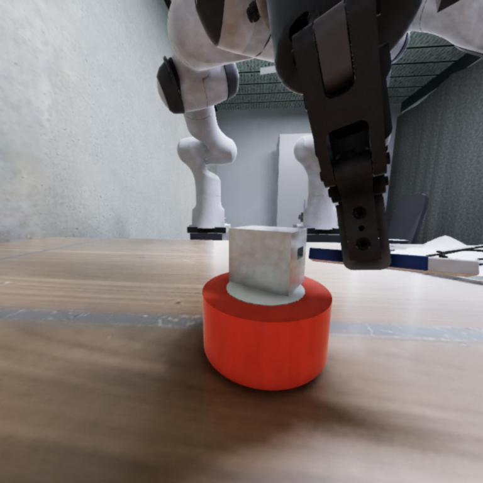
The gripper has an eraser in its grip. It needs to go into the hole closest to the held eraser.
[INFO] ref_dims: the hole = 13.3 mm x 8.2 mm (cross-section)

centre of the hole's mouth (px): [300, 252]
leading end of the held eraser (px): [311, 254]
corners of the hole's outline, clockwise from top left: [297, 248], [303, 245], [302, 256], [297, 260]
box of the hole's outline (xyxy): [297, 245, 303, 260]
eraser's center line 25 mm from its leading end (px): [352, 258]
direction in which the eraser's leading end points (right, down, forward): [-0.83, -0.06, 0.55]
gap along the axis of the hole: 7.8 mm
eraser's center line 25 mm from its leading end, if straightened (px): [352, 259]
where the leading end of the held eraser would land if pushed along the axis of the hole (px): [299, 253]
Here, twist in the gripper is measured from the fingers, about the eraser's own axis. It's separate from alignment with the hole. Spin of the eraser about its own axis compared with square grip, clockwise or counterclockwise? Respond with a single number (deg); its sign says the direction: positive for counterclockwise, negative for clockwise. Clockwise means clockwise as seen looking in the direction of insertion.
-18.3
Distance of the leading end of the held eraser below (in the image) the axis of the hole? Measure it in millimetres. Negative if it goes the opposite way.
0.3
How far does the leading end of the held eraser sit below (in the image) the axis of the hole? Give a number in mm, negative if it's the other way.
0.3
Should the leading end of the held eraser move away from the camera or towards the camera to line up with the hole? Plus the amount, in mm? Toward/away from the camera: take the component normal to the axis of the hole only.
Hard to tell from this view: probably between 2.0 mm towards and 9.0 mm away. A closer look or another angle would help.
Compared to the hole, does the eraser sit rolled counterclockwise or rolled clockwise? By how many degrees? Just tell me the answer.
20.8° clockwise
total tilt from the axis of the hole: 2.2°
